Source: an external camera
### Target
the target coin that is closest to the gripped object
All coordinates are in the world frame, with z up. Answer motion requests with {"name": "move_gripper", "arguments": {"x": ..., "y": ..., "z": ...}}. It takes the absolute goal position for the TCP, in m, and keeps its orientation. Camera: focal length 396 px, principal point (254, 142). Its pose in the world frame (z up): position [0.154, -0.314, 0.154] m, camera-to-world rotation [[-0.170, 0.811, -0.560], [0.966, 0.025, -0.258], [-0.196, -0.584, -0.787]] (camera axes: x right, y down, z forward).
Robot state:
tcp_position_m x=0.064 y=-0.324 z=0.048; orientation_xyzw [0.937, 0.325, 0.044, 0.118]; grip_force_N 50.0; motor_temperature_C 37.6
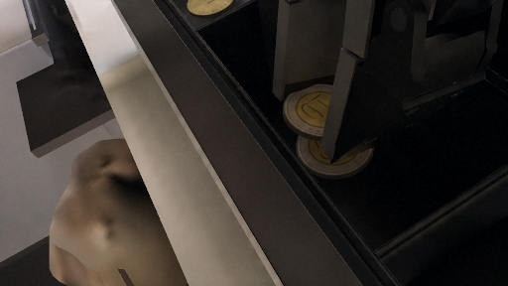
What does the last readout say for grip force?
50.0 N

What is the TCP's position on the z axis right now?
0.048 m

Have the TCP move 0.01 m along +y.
{"name": "move_gripper", "arguments": {"x": 0.064, "y": -0.314, "z": 0.048}}

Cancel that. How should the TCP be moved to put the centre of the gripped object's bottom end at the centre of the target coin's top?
{"name": "move_gripper", "arguments": {"x": 0.070, "y": -0.320, "z": 0.038}}
